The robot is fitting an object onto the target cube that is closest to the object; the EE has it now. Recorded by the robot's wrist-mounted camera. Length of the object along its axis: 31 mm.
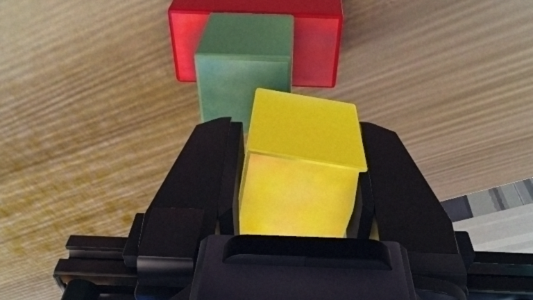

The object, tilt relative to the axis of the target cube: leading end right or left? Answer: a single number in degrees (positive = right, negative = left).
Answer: 0
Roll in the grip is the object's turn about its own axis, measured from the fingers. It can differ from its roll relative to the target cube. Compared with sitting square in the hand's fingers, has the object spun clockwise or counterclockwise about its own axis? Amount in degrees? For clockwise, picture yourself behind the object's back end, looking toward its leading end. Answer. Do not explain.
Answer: clockwise, 9°
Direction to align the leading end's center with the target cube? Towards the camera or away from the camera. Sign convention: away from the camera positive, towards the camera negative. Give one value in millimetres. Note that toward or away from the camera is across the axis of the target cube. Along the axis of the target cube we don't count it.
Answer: -5
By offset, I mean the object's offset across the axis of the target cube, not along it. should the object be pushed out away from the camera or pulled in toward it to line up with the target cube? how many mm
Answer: pulled in toward the camera, 5 mm
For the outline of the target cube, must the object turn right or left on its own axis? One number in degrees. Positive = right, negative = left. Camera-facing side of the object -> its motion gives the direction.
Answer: -9
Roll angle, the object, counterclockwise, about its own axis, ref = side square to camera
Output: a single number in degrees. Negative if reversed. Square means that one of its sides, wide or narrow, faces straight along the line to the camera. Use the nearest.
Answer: -11
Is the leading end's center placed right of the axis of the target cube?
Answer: yes
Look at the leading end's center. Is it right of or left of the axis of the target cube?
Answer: right
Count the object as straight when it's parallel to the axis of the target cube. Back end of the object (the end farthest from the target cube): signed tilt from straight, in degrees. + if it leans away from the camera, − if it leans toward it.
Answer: -4°
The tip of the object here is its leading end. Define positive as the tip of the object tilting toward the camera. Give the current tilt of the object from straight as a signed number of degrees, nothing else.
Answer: -4
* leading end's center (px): [296, 136]
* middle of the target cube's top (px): [243, 98]
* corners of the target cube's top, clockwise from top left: [192, 54], [292, 57], [289, 137], [201, 133]
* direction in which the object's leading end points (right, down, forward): [0.06, -0.58, 0.81]
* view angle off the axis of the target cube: 34°
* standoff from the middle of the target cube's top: 10 mm
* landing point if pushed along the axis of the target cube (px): [297, 117]
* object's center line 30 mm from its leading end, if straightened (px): [294, 209]
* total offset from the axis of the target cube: 18 mm
